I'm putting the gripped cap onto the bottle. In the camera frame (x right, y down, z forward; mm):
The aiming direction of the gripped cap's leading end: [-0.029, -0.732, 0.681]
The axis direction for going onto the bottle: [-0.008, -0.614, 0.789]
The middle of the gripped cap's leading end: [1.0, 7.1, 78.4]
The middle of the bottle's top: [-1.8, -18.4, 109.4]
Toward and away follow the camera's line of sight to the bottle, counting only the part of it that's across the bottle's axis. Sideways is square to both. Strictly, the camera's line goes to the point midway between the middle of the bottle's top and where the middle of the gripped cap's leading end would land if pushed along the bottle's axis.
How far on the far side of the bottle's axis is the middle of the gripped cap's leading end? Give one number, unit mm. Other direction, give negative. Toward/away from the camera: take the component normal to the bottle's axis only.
1.0
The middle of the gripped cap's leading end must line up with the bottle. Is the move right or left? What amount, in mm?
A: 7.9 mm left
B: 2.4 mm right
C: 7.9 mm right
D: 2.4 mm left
D
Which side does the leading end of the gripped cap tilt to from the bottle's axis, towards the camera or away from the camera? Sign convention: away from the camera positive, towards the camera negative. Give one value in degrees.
-9
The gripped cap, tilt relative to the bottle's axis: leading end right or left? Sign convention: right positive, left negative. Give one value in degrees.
-1
